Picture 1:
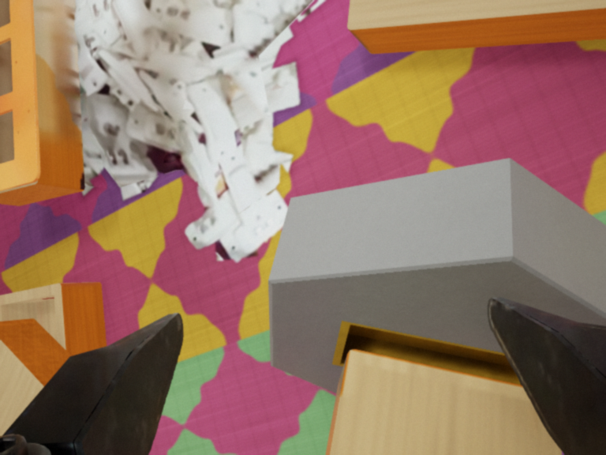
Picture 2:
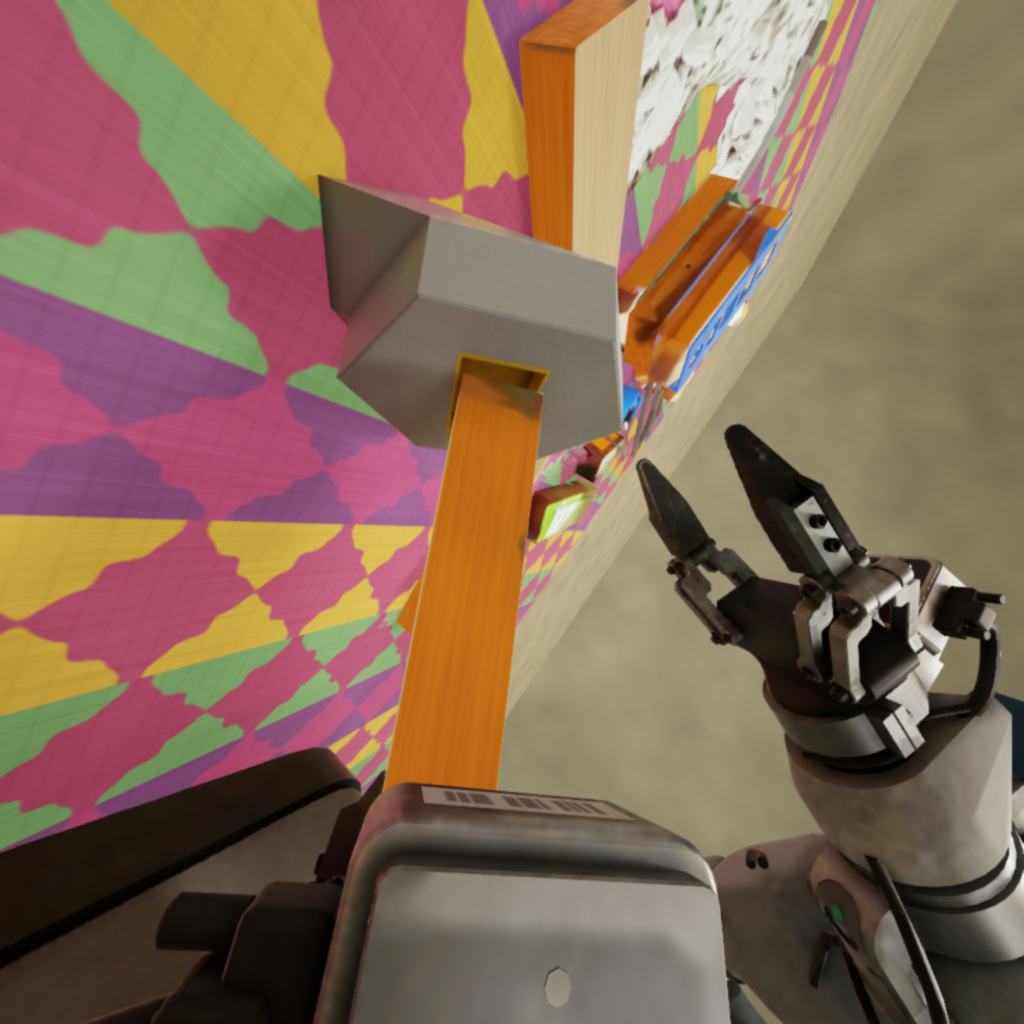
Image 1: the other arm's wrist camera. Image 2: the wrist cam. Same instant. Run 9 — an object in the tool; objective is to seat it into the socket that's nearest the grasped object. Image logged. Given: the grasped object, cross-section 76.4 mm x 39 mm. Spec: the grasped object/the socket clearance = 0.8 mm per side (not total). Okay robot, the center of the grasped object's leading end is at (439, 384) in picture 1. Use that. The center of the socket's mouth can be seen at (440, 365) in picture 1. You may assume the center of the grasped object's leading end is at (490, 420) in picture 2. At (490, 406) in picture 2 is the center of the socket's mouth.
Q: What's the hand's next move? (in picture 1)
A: Tilt the object's rear end 3° towards the camera, pivoting on its leading end. Move the object 0.7 mm away from the camera. Then push it straight in.
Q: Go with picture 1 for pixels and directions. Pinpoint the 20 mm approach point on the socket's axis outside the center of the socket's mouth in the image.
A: (437, 415)
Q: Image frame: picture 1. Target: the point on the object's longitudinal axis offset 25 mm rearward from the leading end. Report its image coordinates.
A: (433, 451)
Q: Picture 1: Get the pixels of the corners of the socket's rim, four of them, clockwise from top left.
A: (350, 324), (561, 366), (520, 401), (339, 364)
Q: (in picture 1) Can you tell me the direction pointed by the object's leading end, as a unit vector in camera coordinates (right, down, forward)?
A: [0.21, -0.83, 0.52]
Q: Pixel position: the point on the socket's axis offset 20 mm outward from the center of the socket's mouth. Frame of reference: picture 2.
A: (487, 439)
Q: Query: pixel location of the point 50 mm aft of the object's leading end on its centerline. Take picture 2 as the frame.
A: (476, 504)
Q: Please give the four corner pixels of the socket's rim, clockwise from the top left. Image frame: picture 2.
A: (461, 356), (546, 374), (509, 441), (448, 431)
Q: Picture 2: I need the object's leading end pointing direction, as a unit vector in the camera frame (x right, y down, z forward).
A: [0.13, -0.95, 0.30]
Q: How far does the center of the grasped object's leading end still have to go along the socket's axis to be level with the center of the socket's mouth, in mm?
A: 8.3 mm
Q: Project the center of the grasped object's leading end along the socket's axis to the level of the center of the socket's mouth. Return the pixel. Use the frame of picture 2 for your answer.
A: (491, 406)
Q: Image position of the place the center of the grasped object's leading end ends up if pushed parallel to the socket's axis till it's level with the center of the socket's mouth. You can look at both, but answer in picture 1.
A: (440, 364)
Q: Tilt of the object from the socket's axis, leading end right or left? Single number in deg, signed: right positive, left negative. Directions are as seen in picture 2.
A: 4
